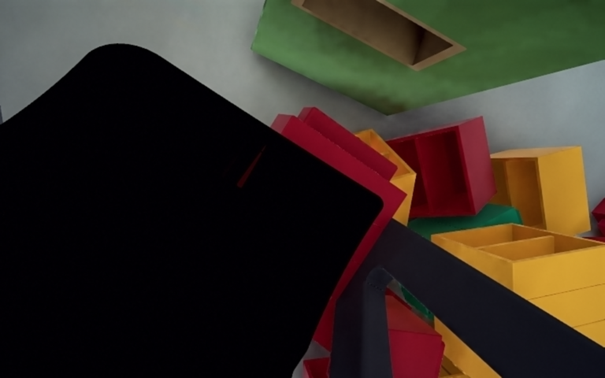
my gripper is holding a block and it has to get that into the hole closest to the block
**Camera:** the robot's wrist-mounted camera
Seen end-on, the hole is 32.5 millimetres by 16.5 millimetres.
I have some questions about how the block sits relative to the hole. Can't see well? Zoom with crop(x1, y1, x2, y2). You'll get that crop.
crop(190, 0, 550, 360)
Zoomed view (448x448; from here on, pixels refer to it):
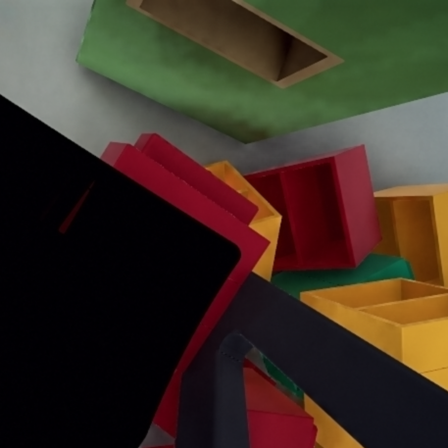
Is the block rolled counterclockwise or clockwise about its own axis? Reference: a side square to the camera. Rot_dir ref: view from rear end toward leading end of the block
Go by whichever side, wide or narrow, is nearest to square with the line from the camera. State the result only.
Clockwise
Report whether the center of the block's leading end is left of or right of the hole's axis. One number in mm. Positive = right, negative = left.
+4
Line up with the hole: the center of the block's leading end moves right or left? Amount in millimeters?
Left, 4 mm
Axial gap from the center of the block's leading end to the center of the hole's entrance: 26 mm
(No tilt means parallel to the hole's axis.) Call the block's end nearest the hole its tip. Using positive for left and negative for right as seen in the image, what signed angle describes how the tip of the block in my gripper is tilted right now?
-12.0°
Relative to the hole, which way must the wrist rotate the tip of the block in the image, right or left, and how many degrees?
Left, 12.0 degrees
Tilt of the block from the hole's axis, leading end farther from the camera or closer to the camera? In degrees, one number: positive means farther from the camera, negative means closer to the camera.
-3.7
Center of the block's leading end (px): [201, 169]
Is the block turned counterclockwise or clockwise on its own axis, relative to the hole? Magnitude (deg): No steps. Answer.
Clockwise, 4.0°
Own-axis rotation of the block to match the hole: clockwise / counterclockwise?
Counterclockwise
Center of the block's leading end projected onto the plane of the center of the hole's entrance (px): [251, 40]
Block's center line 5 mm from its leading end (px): [187, 192]
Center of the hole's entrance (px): [229, 30]
